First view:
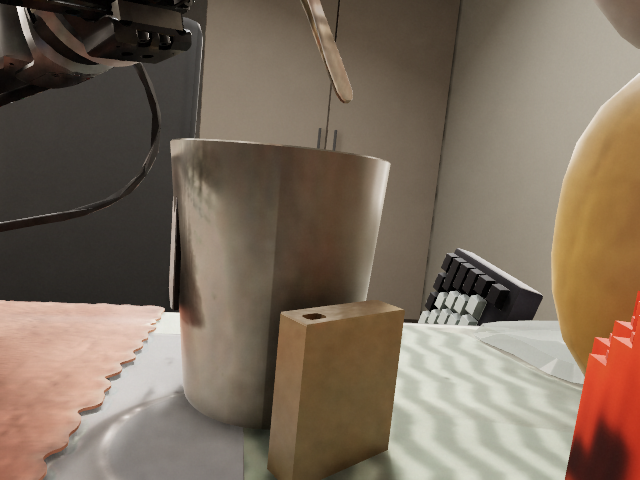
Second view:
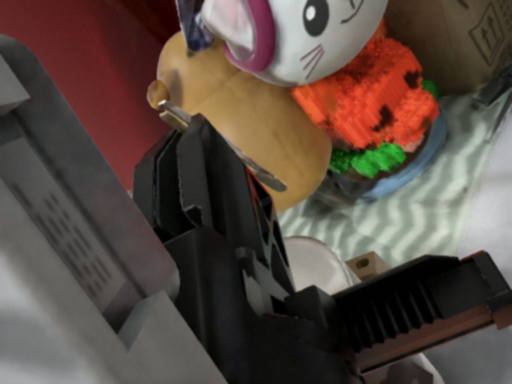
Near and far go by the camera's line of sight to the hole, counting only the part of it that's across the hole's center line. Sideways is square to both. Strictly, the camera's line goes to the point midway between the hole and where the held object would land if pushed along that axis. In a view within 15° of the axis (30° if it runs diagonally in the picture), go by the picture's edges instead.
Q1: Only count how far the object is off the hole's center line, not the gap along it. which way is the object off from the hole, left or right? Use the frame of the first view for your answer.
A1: right
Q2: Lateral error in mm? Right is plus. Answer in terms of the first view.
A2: 3.6 mm
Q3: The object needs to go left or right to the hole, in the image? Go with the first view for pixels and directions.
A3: Left
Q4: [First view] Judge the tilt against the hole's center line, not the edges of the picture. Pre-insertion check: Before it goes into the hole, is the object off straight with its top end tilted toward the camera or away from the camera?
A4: Its top end is tilted 14° away from the camera.
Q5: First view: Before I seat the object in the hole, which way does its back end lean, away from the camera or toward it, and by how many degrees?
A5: Away from the camera, by 14 degrees.
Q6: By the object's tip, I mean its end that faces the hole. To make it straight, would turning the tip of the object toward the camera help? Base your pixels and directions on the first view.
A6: No
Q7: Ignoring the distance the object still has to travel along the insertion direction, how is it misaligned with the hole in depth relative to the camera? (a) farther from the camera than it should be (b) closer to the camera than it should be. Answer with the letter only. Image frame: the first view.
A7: b
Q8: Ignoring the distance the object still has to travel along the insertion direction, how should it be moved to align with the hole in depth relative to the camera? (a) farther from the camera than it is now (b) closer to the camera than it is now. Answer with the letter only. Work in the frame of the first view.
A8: a
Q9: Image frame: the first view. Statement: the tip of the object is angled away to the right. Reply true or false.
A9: true
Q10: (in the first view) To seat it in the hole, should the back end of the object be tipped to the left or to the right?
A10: right
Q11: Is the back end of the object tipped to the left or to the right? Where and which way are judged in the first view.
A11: left
